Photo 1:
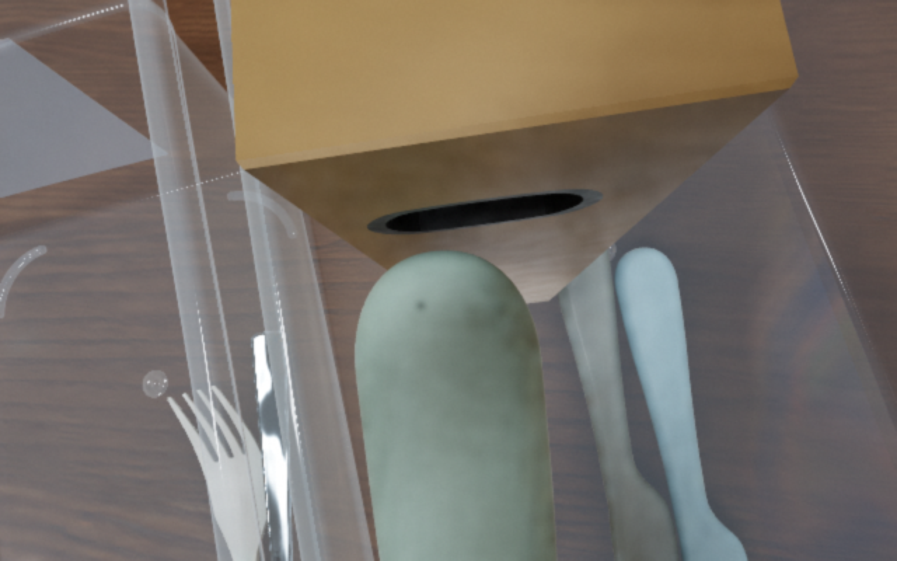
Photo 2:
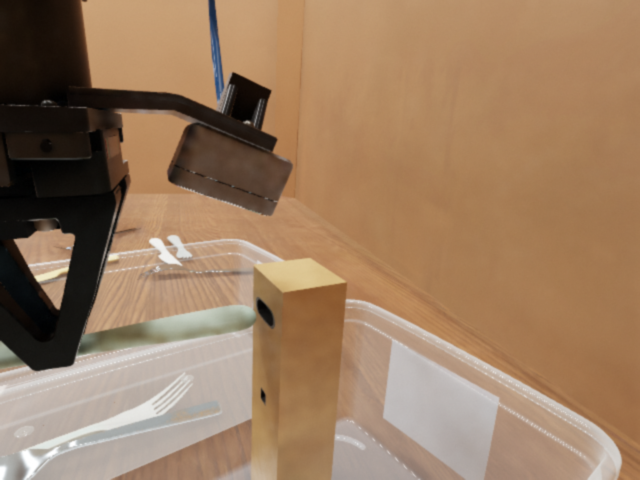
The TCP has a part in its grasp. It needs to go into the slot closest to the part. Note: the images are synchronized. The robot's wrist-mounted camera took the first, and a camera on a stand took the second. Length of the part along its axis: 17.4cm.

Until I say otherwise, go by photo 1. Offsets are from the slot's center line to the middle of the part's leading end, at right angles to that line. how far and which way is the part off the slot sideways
6 mm left

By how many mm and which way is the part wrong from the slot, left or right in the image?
6 mm left

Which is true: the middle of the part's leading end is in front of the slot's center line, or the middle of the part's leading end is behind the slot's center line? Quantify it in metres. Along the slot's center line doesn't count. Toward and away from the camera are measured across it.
0.004 m behind

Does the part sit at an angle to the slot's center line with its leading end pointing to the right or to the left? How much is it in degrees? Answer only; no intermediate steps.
0.4 degrees left

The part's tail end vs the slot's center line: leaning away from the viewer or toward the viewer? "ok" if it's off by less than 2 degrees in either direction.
ok
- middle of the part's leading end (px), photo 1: [433, 251]
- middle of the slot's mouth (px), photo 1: [482, 213]
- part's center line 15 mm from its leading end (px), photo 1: [447, 373]
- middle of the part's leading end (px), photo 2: [255, 314]
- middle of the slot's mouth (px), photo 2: [264, 312]
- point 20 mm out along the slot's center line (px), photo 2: [227, 319]
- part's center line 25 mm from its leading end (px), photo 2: [208, 322]
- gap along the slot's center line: 0.003 m
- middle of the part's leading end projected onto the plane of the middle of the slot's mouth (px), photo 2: [260, 313]
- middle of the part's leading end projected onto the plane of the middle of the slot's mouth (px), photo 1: [431, 229]
